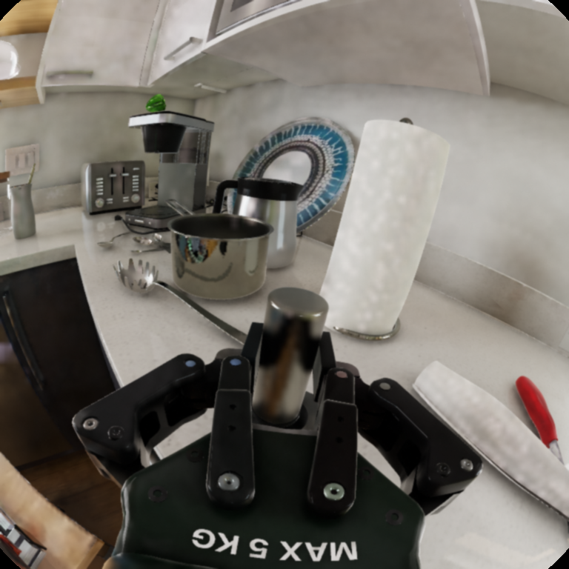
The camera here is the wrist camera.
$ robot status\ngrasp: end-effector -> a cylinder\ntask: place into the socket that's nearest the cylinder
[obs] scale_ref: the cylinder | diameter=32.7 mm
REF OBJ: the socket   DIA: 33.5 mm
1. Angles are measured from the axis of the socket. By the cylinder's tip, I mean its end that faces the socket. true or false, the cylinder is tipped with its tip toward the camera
true
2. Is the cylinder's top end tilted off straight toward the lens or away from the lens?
Away from the lens, 4 degrees.
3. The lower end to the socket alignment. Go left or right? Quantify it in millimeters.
5.8 mm right
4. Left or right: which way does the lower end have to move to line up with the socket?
right
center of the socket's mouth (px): [283, 413]
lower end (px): [275, 409]
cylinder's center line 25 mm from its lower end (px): [281, 382]
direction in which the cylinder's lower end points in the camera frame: [-0.16, 0.92, 0.36]
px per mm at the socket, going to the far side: 1.1
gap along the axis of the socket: 3.5 mm
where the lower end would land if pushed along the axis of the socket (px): [274, 412]
